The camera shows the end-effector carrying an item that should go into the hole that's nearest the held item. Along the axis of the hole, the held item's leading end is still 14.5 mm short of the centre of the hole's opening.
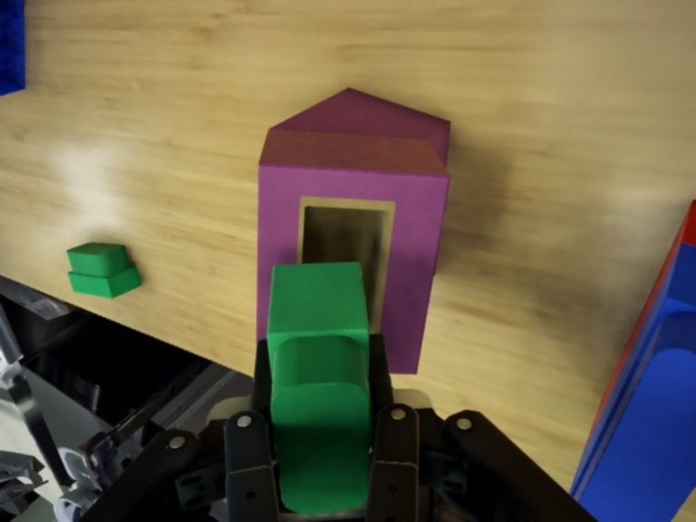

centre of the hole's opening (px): (341, 282)
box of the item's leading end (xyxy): [272, 261, 360, 390]
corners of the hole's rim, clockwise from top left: (304, 205), (389, 210), (372, 349), (297, 346)
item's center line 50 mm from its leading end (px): (322, 433)
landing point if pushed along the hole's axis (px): (319, 310)
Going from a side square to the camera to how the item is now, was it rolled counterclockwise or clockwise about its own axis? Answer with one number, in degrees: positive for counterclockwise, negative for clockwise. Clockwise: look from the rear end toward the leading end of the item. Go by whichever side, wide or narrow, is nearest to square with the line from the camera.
+1.0
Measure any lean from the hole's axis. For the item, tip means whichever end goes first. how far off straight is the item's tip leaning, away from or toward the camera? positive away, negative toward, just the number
-6.4°
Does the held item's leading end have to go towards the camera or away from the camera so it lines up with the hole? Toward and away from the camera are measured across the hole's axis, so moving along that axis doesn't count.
towards
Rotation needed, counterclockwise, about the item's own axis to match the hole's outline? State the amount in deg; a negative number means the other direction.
-5.7
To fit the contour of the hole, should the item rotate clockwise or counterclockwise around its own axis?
clockwise
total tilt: 6.4°
